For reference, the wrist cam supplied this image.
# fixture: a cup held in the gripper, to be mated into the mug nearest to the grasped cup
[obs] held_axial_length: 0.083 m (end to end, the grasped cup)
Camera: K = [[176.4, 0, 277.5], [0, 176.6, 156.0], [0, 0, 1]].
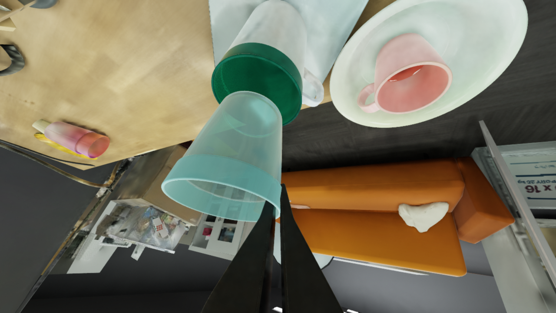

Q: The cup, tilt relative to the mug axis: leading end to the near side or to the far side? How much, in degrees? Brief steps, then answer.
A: If it were straight, the cup would be seen about 51° from end-on
It's seen about 46° from end-on
Its tail end leans 51 - 46 = 5° to the near side, so its leading end points to the far side
Answer: 5° to the far side
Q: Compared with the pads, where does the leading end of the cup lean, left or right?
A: Right
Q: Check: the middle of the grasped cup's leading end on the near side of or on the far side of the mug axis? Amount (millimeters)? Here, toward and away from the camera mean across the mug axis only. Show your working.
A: Leading end at [252, 116], mug at [256, 99]
Gap along the axis ≈ 3.2 mm
Pushed straight in, it lands at [252, 113]
Its miss has a component of 14.3 px to the far side
Scale that way ≈ 0.79 px/mm
Offset = 14.3 / 0.79 = 18.1 mm
Answer: 18.1 mm to the far side
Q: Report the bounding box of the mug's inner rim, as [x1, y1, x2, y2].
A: [213, 57, 299, 127]
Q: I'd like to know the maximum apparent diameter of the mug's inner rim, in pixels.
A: 90
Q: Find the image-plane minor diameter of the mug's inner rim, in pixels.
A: 65
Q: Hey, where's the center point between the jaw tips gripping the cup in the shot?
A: [278, 189]
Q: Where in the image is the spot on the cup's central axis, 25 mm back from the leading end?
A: [245, 137]
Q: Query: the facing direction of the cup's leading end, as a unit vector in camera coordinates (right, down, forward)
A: [0.14, -0.82, 0.55]
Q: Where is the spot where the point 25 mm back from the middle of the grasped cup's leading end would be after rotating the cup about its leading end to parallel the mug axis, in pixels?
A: [244, 138]
